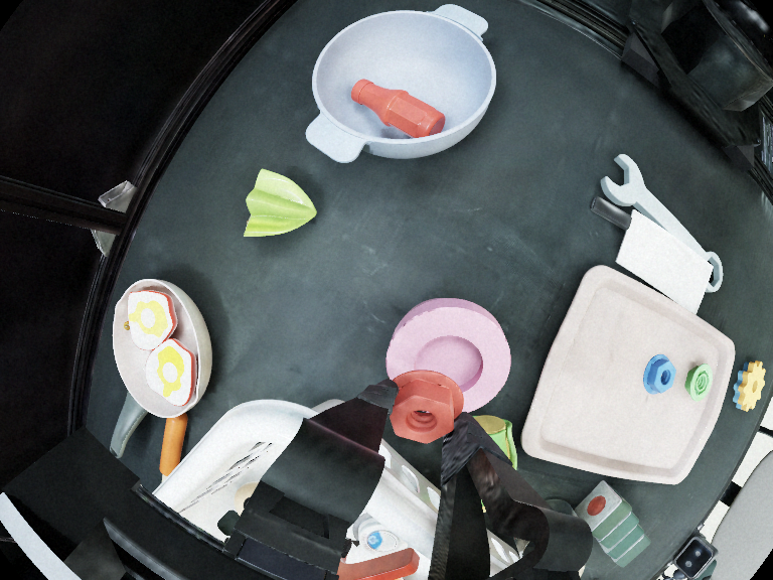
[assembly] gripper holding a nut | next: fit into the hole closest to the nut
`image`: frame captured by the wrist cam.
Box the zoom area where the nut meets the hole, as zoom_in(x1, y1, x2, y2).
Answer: zoom_in(370, 270, 580, 480)
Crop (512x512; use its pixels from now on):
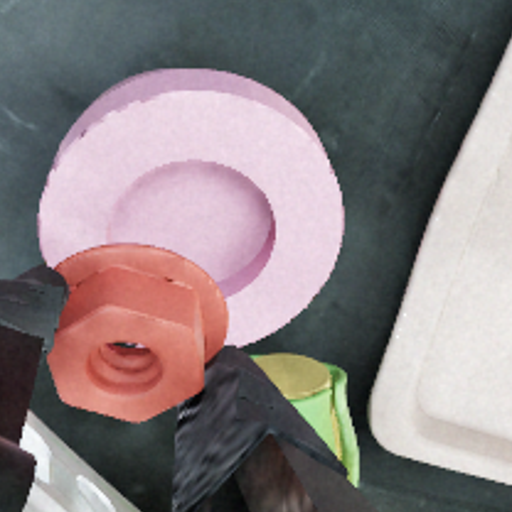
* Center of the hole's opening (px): [191, 236]
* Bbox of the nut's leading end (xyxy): [31, 240, 228, 386]
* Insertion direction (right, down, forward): [0.15, -0.29, 0.95]
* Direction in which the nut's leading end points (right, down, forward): [0.16, -0.37, 0.92]
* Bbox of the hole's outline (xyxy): [107, 160, 276, 305]
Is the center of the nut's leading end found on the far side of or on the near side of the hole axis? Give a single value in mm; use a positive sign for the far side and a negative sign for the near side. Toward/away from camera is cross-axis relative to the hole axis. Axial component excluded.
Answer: -0.6
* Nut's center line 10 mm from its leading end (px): [125, 358]
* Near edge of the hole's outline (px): [194, 160]
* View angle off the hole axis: 30.4°
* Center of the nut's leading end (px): [129, 319]
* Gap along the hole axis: 30.5 mm
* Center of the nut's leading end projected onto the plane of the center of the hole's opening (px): [137, 233]
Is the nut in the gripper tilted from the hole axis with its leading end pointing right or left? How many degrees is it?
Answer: 0.8° right
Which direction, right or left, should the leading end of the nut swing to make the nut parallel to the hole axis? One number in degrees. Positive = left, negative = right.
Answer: 0.8
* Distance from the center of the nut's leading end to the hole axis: 11.3 mm
